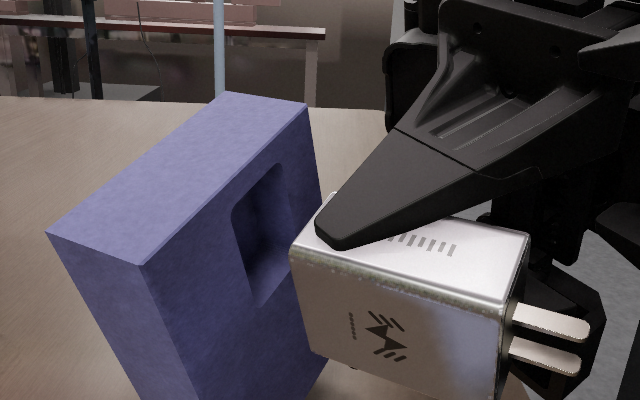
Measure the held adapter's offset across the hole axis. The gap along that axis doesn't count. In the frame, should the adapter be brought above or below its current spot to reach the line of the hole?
Above
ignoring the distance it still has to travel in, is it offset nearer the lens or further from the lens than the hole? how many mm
nearer the lens, 13 mm
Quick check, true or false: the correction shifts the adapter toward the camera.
False
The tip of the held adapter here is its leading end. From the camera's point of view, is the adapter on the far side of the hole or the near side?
The near side
